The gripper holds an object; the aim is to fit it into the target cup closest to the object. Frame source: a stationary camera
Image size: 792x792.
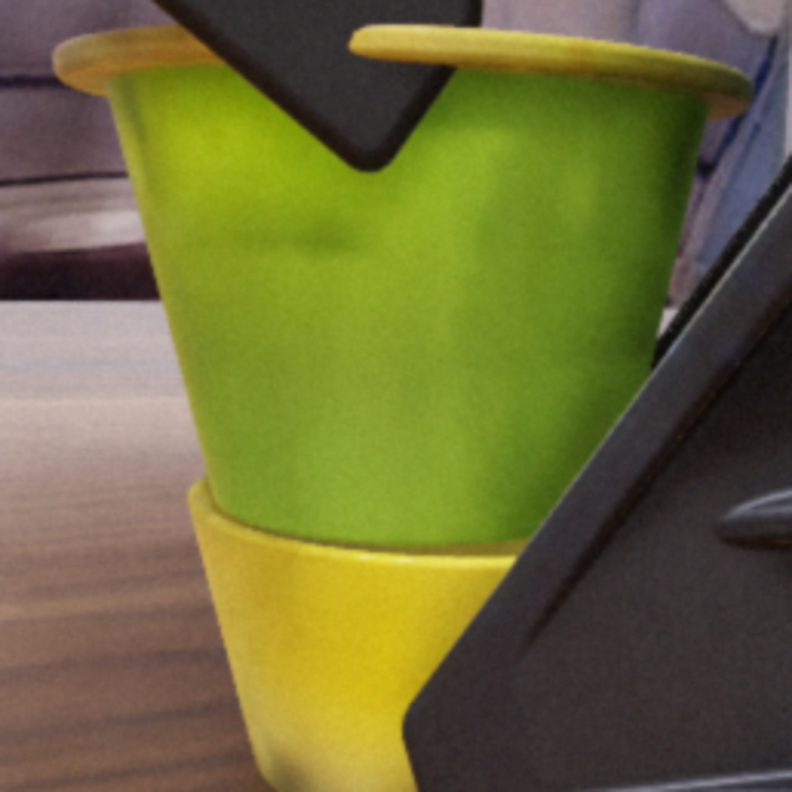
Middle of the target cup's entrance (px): [457, 488]
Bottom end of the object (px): [421, 489]
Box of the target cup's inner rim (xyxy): [202, 441, 702, 560]
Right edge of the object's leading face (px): [621, 490]
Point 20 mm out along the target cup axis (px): [461, 278]
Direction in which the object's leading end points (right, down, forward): [-0.03, 0.93, 0.37]
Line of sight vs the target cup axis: 77°
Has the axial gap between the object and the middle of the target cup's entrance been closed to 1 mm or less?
Yes
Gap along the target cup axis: 0.7 mm
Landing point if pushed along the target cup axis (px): [421, 496]
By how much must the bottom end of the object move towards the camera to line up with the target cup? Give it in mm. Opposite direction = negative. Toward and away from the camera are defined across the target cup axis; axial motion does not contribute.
-3.8
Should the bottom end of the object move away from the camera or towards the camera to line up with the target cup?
Away
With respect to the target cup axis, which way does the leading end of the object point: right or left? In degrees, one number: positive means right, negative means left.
+1
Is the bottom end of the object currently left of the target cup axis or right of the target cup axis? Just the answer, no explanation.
Left
